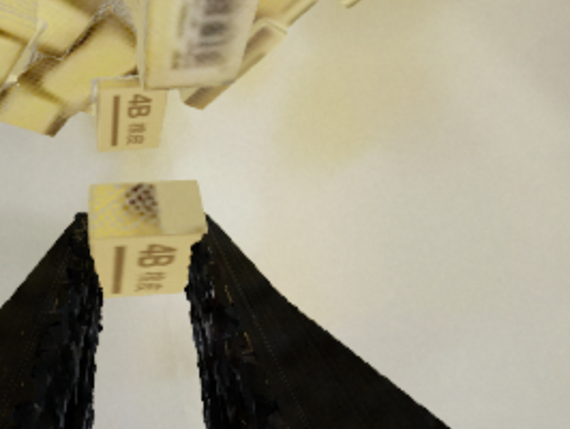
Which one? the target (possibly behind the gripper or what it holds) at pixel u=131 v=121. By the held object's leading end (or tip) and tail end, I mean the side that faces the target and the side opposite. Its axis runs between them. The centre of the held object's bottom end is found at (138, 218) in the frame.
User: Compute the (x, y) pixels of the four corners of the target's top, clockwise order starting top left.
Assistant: (97, 87), (171, 83), (159, 149), (96, 154)

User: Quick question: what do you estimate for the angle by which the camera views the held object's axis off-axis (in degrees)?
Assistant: 64°

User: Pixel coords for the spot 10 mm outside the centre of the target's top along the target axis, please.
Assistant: (136, 152)

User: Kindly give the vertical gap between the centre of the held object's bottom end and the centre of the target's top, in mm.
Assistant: 29.6 mm

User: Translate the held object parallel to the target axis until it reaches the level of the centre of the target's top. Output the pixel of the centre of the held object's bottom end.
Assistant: (122, 113)

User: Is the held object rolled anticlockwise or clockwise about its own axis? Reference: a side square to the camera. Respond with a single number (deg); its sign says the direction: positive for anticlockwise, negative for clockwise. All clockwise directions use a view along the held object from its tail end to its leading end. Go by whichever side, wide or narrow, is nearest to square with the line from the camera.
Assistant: -6

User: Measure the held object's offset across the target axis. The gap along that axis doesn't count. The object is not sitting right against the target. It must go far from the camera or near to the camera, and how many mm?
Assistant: Far from the camera, by 4.1 mm.

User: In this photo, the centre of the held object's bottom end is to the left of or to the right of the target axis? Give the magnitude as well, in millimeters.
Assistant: Left, 2.1 mm

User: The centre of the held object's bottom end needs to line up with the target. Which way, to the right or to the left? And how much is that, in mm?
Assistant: Right, 2.1 mm

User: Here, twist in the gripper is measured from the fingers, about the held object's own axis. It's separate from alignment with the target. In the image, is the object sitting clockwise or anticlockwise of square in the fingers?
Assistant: clockwise
